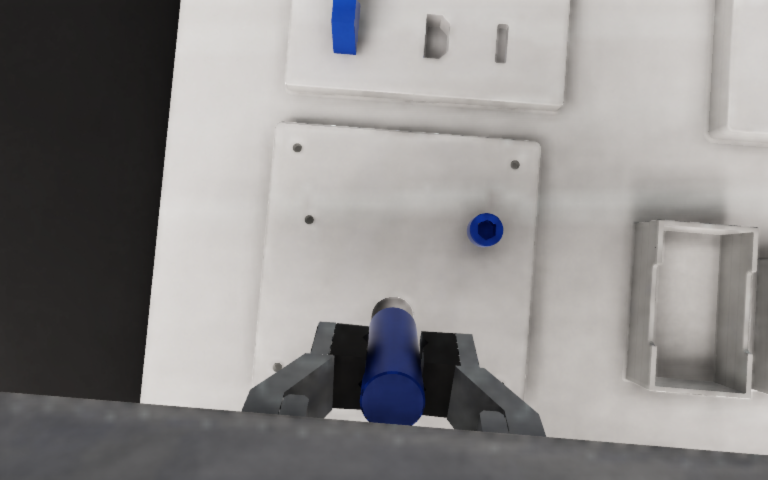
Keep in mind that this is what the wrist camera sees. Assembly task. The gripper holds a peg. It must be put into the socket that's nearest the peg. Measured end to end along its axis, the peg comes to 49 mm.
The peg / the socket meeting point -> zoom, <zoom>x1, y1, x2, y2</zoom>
<zoom>320, 240, 480, 400</zoom>
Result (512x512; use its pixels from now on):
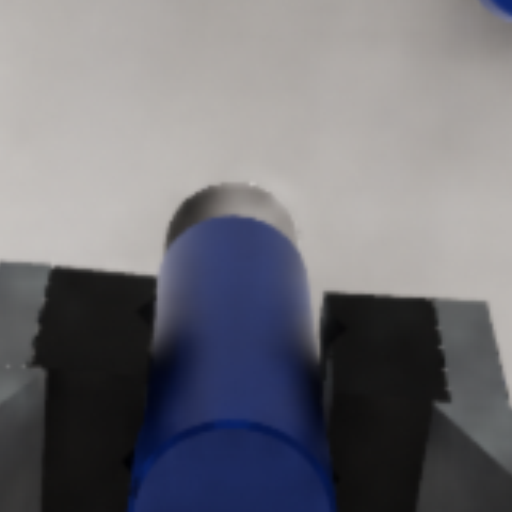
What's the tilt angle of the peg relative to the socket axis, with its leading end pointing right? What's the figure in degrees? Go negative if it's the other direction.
0.5
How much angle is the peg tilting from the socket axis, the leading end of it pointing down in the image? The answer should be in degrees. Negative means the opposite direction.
-13.8
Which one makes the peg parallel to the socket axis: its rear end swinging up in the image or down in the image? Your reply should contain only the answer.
up
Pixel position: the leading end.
(232, 286)
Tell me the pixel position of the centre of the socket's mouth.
(232, 249)
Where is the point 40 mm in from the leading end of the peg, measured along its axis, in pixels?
(232, 464)
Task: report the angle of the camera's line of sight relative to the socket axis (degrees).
6.0 degrees
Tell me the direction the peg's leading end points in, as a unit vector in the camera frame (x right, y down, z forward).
[0.02, -0.19, 0.98]
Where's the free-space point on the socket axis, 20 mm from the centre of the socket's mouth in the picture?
(234, 268)
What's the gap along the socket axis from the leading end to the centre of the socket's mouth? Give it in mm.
Can't tell exactly when looking along the axis: about 32 to 54 mm. A look from the side would help.
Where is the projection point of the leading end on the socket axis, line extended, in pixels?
(235, 285)
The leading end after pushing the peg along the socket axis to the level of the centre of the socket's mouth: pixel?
(230, 251)
